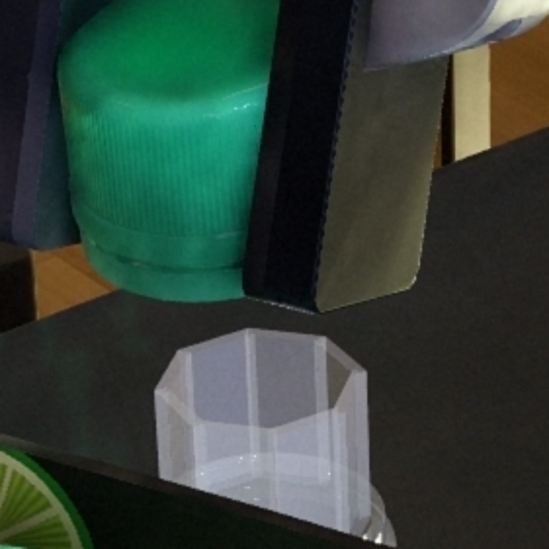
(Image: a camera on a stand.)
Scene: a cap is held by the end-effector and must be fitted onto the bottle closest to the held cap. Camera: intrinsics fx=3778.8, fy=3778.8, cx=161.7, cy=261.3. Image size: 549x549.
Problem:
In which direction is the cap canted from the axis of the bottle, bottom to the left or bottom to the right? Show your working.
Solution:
Bottom at [214, 229]
20 mm back along its center line: [193, 46]
If it were straight, that would be at [205, 39]
The difference has a component of 11.9 px to the left
At about 10.85 px/mm, that's 11.9 / 10.85 = 1.1 mm
Its back end leans asin(1.1 / 20) = 3° that way, so its bottom points to the right
Answer: right
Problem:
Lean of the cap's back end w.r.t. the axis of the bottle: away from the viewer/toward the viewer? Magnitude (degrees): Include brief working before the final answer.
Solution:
Bottom at [214, 229]
20 mm back along its center line: [193, 46]
If it were straight, that would be at [205, 39]
The difference has a component of 5.5 px toward the viewer
At about 4.72 px/mm, that's 5.5 / 4.72 = 1.2 mm
Its back end leans asin(1.2 / 20) = 3° that way, so its bottom points away from the viewer
Answer: toward, 3°
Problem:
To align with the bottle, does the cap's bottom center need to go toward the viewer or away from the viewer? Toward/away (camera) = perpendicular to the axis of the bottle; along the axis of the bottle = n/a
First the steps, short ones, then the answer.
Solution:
Bottom at [214, 229], bottle at [260, 381]
Gap along the axis ≈ 20.9 mm
Pushed straight on, it lands at [223, 418]
Its miss has a component of 35.0 px toward the viewer
Scale that way ≈ 5.27 px/mm
Offset = 35.0 / 5.27 = 6.6 mm
Answer: away
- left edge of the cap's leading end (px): [81, 242]
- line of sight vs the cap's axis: 58°
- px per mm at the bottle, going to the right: 10.1
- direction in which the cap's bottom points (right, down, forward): [0.10, 0.84, 0.53]
